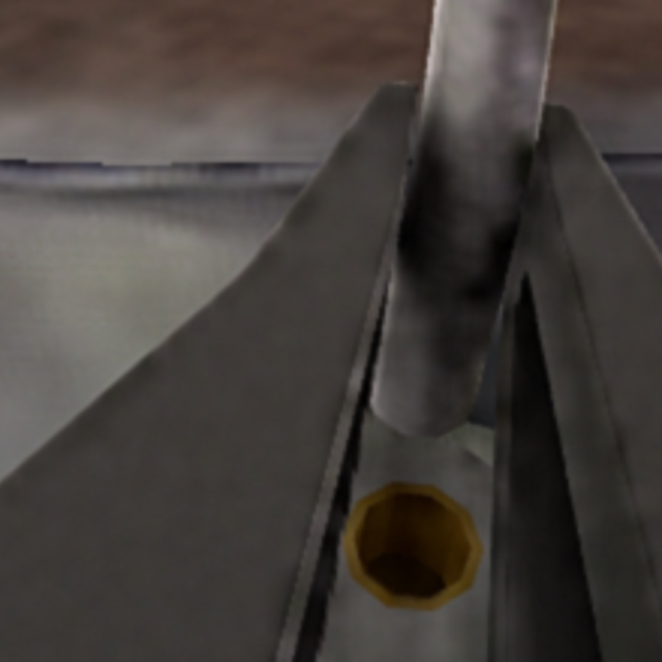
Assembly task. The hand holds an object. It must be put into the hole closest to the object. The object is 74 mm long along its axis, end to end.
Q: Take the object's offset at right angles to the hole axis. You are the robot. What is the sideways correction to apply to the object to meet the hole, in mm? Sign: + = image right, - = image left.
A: +2.8 mm

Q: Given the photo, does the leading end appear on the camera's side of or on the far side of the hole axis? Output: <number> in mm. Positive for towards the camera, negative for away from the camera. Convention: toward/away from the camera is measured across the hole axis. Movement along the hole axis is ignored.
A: -7.6

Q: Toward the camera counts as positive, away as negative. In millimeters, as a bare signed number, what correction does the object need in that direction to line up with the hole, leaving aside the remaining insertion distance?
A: 7.6
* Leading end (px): x=420, y=395
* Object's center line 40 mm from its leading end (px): x=478, y=110
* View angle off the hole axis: 28.4°

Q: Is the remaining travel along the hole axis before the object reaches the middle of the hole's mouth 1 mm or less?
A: No
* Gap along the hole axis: 15.4 mm
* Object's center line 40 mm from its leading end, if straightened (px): x=481, y=112
